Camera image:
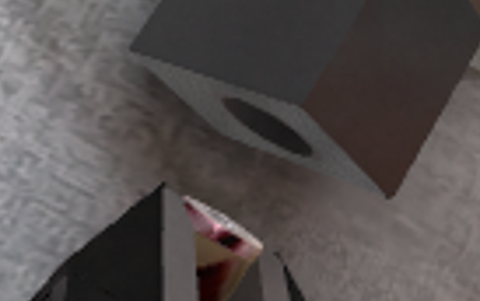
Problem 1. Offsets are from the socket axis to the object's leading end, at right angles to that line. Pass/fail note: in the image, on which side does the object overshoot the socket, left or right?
Right
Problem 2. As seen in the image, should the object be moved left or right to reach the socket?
Left
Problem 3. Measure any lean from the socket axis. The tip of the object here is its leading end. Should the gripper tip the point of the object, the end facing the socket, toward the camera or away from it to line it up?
Away from it
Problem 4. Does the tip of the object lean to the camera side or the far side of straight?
It leans to the camera side, by 11°.
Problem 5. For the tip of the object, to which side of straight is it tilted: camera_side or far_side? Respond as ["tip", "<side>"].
["tip", "camera_side"]
